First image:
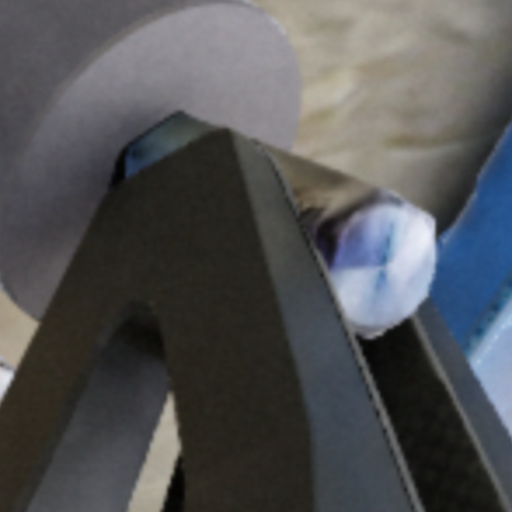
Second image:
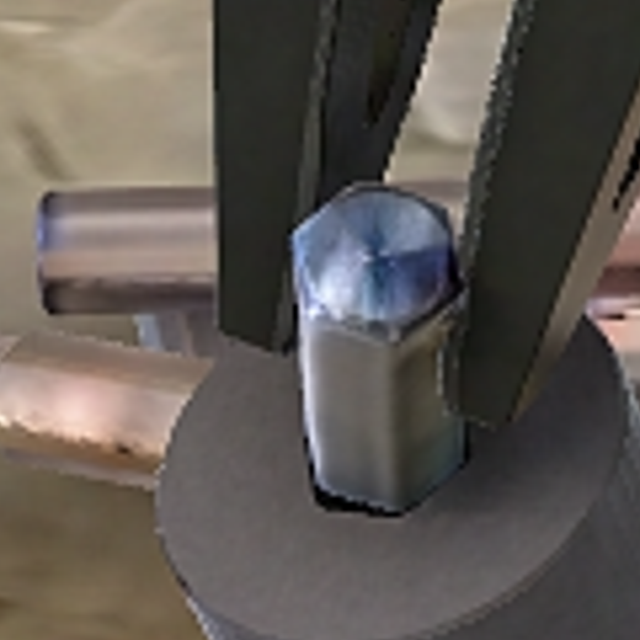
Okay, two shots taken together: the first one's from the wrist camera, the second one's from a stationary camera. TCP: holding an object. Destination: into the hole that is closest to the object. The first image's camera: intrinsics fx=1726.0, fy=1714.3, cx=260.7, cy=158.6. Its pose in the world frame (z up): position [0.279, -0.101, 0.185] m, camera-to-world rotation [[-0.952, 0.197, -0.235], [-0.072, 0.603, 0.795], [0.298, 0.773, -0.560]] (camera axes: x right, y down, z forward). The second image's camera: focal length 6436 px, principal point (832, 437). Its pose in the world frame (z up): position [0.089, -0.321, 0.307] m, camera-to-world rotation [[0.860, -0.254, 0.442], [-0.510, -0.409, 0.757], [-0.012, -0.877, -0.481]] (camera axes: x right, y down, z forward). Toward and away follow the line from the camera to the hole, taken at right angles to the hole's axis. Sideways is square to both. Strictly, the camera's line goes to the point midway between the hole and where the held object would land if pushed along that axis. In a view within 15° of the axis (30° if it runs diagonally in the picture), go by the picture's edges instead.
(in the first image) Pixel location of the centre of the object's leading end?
(174, 175)
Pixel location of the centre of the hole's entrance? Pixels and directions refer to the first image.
(160, 173)
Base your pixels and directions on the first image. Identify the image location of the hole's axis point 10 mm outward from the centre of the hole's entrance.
(235, 235)
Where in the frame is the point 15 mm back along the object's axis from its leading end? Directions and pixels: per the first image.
(269, 217)
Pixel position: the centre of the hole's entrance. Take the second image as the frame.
(388, 448)
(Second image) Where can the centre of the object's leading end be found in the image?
(385, 440)
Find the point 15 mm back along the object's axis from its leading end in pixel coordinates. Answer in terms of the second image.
(381, 350)
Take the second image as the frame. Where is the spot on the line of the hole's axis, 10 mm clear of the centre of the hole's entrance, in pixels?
(342, 354)
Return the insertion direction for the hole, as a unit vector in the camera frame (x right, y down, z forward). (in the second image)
[0.24, 0.61, 0.75]
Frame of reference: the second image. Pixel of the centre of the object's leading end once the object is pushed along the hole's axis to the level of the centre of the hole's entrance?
(393, 457)
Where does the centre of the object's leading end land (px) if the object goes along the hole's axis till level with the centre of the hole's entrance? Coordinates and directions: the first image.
(160, 164)
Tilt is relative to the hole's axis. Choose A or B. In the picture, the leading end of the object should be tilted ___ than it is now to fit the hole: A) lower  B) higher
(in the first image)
B
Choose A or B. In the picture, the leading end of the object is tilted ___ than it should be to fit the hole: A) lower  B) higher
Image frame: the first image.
A
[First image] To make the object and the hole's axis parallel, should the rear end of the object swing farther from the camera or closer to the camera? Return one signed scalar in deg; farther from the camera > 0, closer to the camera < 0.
+22
